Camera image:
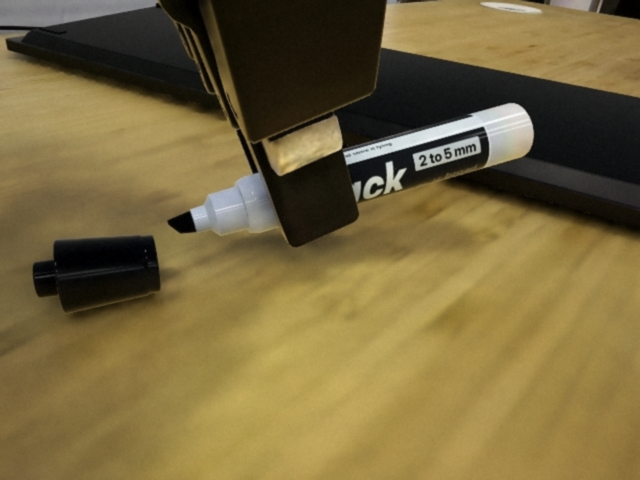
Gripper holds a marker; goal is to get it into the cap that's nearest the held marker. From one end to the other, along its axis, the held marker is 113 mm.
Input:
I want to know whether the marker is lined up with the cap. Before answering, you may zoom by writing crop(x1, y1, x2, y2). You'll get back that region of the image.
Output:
crop(90, 150, 300, 360)
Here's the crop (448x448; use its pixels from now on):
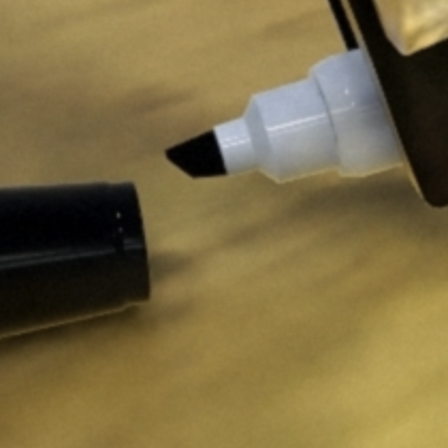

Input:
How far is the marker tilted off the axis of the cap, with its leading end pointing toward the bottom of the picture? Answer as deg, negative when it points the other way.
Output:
9.1

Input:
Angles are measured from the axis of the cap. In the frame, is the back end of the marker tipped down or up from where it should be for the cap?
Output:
up

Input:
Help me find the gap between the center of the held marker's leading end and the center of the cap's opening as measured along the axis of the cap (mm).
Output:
4.7

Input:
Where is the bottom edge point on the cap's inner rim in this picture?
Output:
[149, 293]

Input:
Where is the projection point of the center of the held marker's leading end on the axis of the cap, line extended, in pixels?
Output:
[181, 235]

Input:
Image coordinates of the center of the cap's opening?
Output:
[142, 241]

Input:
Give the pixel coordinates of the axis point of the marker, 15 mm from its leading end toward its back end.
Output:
[281, 130]

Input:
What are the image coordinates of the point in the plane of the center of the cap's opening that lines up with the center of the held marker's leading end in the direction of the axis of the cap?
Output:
[129, 166]

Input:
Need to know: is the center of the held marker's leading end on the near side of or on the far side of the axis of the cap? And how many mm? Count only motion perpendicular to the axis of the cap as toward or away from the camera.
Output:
Unclear from this view: probably between 4.0 mm to the near side and 13.0 mm to the far side. A closer look or another angle would help.

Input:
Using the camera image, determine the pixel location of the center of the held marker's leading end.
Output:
[167, 162]

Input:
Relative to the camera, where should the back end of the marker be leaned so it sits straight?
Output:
Away from the camera

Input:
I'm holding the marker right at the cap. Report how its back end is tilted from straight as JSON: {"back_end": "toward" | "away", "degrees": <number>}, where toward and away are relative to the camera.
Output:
{"back_end": "toward", "degrees": 6.6}
